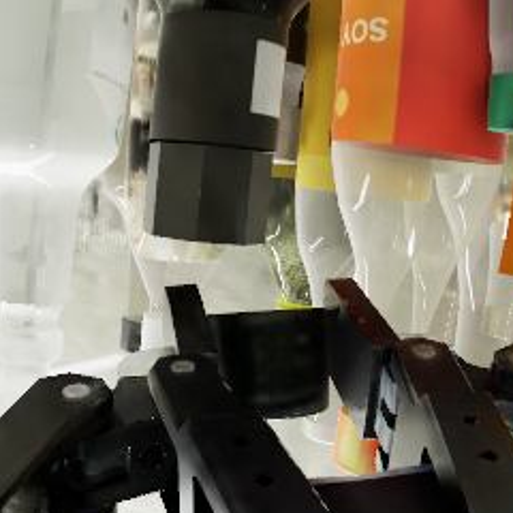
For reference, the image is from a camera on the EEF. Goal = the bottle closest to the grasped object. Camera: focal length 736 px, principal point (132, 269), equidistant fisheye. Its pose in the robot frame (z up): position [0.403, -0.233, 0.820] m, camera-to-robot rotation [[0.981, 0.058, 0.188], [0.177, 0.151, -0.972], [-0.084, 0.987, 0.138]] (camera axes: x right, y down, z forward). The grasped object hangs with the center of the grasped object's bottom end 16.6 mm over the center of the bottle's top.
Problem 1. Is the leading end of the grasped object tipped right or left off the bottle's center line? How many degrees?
left, 10 degrees

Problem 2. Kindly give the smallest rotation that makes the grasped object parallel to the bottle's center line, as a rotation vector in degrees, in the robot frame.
[14, -6, 0]

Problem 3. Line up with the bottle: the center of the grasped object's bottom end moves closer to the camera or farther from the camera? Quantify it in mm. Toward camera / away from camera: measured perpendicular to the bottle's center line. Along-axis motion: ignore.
Hard to tell from this view: probably between 7.0 mm closer and 14.0 mm farther. I'd look again from closer, or from another side.

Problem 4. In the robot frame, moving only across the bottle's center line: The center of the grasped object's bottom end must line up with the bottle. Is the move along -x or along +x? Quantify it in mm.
-x, 14.6 mm

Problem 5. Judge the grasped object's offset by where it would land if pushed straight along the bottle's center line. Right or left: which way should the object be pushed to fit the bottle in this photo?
It should be pushed to the left.

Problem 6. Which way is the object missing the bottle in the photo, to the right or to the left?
It's missing it to the right.

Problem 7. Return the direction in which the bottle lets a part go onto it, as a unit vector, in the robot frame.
[0.00, 0.00, -1.00]

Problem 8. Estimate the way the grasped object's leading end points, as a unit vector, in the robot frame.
[-0.10, -0.23, -0.97]

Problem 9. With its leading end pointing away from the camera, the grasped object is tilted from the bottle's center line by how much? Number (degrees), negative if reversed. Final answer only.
11

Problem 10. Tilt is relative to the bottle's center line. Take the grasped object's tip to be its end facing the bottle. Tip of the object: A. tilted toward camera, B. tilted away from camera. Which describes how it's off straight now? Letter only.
B
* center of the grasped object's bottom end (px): (256, 311)
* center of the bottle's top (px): (203, 237)
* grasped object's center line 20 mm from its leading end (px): (261, 395)
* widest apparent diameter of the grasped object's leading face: 139 px
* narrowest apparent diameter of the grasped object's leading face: 2 px
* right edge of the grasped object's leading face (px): (327, 307)
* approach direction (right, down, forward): [0.08, -0.99, -0.14]
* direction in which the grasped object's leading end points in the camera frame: [-0.06, -1.00, 0.08]
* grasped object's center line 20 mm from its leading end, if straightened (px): (247, 392)
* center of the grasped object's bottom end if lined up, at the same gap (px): (196, 307)
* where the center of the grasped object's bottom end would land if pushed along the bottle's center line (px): (264, 242)
